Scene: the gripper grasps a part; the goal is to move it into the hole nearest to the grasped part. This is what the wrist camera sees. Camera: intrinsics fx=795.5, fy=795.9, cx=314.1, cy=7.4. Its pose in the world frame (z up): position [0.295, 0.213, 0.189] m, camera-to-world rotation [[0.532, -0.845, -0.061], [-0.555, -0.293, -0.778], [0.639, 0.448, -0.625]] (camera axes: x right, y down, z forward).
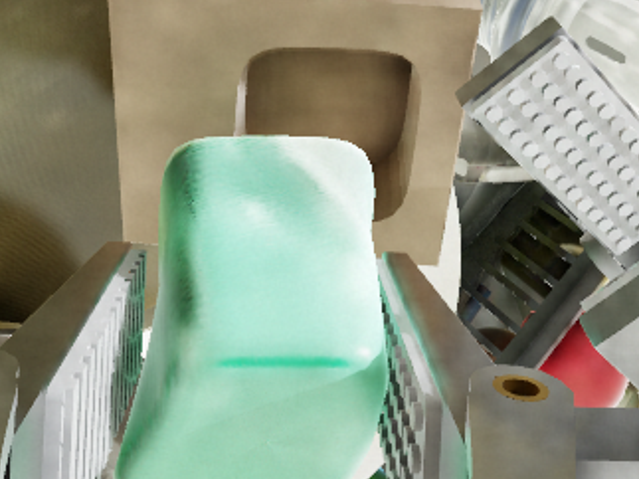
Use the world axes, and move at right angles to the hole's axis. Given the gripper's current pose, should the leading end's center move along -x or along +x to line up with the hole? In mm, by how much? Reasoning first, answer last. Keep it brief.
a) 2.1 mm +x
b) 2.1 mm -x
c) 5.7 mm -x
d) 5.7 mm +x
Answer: Move right ≈ 10.4 mm, along [0.44, -0.58, 0.68]
Move to the far side ≈ -1.4 mm, along [-0.83, -0.56, 0.06]
x: 10.4 × 0.44 + -1.4 × -0.83 = 5.7 mm
So: d
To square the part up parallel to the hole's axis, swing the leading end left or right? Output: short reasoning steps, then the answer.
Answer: Leading end at (264, 229)
30 mm back along its center line: (255, 368)
If it were straight, that would be at (244, 360)
The difference has a component of 11.0 px right
At about 6.23 px/mm, that's 11.0 / 6.23 = 1.8 mm
Its rear end leans asin(1.8 / 30) = 3° that way, so its leading end points left
So: Right
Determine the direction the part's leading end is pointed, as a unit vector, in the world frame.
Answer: [0.37, -0.52, -0.77]
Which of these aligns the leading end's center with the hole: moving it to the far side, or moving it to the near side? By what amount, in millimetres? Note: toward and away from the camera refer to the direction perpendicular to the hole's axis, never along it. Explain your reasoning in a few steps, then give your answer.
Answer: Leading end at (264, 229), hole at (323, 138)
Gap along the axis ≈ 29.4 mm
Pushed straight in, it lands at (277, 138)
Its miss has a component of 4.9 px to the far side
Scale that way ≈ 3.62 px/mm
Offset = 4.9 / 3.62 = 1.4 mm
So: Near side, 1.4 mm
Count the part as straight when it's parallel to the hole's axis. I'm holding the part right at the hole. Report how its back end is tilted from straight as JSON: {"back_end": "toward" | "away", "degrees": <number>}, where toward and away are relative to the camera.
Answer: {"back_end": "away", "degrees": 3}
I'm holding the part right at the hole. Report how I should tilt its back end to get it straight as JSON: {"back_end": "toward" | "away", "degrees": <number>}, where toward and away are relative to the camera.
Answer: {"back_end": "toward", "degrees": 3}
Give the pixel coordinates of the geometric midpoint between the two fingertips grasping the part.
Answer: (254, 313)
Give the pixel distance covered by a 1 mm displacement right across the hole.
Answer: 4.4
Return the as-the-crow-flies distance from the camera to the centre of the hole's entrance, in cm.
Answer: 18.2 cm
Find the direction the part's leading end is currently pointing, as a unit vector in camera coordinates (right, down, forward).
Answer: [-0.01, -0.51, 0.86]
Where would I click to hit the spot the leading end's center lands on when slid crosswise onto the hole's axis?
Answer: (318, 229)
